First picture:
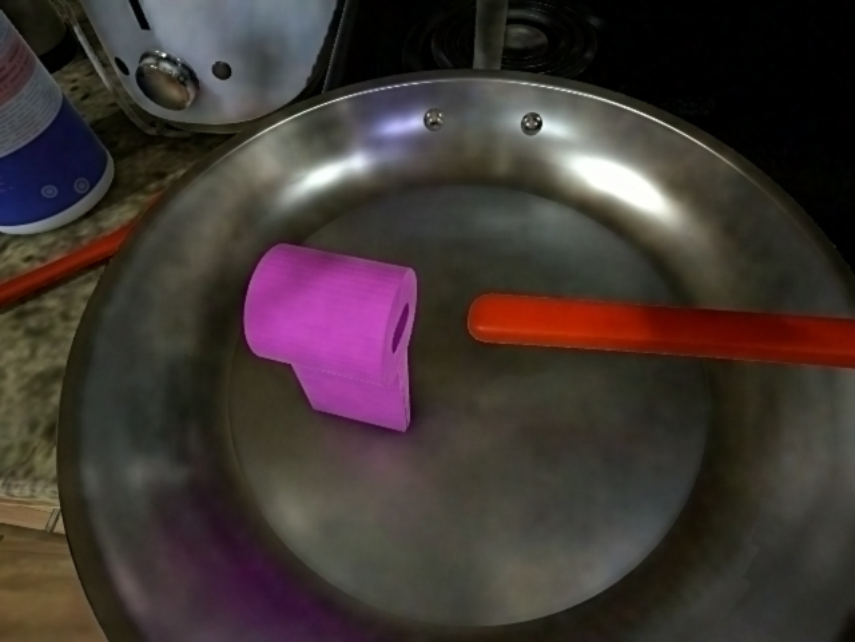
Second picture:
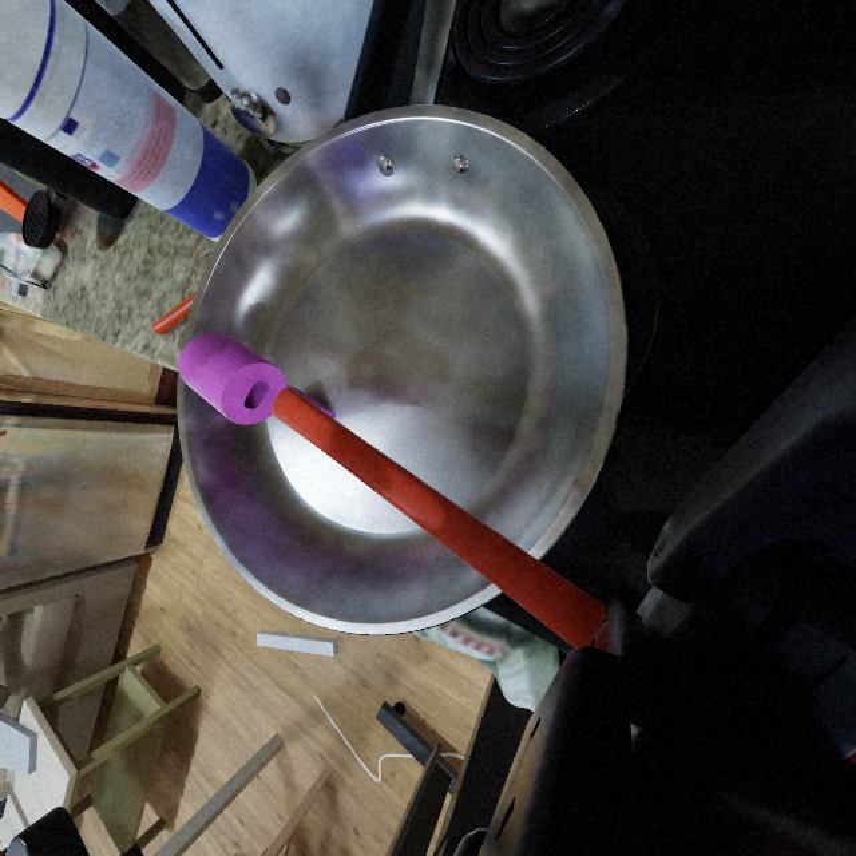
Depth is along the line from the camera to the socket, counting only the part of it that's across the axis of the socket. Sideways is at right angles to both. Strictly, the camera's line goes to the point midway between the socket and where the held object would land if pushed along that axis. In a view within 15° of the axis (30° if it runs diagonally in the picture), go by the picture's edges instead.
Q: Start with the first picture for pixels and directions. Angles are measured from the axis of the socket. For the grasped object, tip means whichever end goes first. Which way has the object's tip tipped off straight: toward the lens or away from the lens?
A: Away from the lens, by 6°.

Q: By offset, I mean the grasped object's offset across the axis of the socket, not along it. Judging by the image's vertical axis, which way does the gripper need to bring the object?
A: Down

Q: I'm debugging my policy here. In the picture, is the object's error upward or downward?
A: Upward

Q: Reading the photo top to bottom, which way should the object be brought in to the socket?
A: Toward the bottom

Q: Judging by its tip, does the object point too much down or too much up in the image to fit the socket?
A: down

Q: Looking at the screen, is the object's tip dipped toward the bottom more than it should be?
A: Yes

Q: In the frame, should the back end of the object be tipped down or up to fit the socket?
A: down
